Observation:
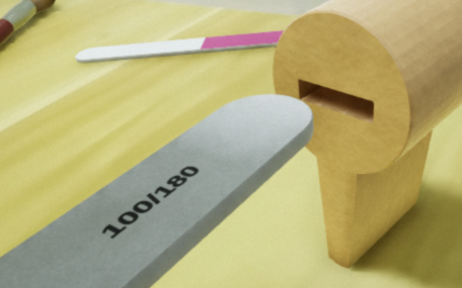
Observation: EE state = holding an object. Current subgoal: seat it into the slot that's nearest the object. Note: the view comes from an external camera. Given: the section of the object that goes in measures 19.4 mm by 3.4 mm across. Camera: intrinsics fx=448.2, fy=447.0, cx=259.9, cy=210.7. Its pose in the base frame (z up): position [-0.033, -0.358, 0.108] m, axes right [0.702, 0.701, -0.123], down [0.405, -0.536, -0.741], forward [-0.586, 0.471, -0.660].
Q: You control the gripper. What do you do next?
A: Swing the object's rear end 4° toward the top of the picture and 8° further from the camera, pivoting on its leading end. Shift the object 5 mm toward the bottom of the picture and 7 mm further from the camera. Then push it straight in.

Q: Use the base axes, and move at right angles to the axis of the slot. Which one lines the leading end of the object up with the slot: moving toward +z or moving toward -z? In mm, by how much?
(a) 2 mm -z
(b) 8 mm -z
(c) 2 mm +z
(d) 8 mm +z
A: b

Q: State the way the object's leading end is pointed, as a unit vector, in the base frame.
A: [-0.16, 0.99, -0.03]

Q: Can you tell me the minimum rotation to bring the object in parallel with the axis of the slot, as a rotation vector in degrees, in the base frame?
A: [2, 0, -9]

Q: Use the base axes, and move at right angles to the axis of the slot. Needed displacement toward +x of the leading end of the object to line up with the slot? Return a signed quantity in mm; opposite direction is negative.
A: -2

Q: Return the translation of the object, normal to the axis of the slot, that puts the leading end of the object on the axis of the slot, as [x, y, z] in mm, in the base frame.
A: [-2.2, 0.0, -7.7]

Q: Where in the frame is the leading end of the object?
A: x=289, y=103

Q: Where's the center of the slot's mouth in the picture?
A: x=333, y=100

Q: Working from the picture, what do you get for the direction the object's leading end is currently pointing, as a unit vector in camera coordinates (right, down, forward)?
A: [0.58, -0.57, 0.58]

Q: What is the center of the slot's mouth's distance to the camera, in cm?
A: 10.7 cm

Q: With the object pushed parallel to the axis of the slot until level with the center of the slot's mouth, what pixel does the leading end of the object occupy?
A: x=341, y=70
